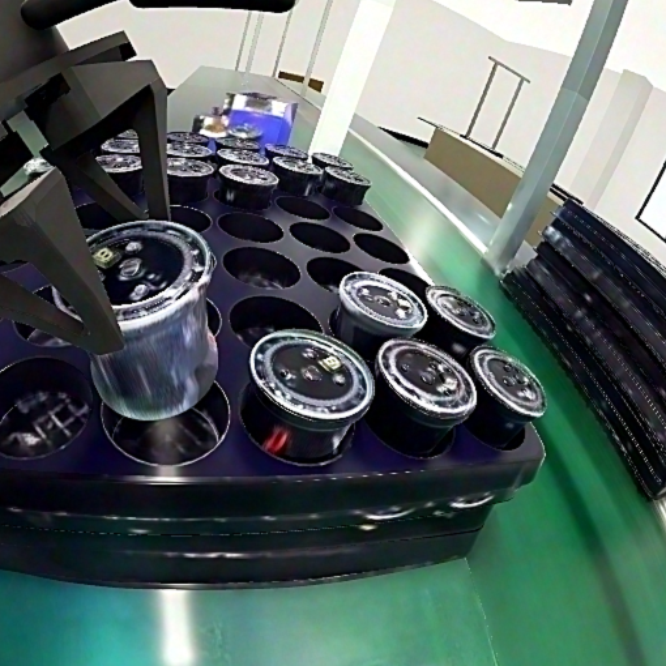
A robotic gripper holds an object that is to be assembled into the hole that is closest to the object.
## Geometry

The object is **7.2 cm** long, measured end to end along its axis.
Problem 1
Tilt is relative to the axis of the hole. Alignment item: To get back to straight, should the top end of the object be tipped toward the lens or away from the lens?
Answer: The top end should be tipped 7° away from the lens.

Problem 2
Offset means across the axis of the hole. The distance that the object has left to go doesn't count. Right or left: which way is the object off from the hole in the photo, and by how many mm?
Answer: Left, 5.7 mm

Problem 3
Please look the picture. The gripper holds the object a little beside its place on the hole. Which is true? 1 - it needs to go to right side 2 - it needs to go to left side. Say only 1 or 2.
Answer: 1

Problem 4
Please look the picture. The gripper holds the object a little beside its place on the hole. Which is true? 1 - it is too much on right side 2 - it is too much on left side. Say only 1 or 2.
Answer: 2

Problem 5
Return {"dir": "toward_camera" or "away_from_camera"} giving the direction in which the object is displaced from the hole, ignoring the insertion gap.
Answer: {"dir": "away_from_camera"}

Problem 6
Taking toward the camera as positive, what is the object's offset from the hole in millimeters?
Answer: -15.6 mm

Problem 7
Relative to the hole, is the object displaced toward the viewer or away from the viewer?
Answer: Away from the viewer

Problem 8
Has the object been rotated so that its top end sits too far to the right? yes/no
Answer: no
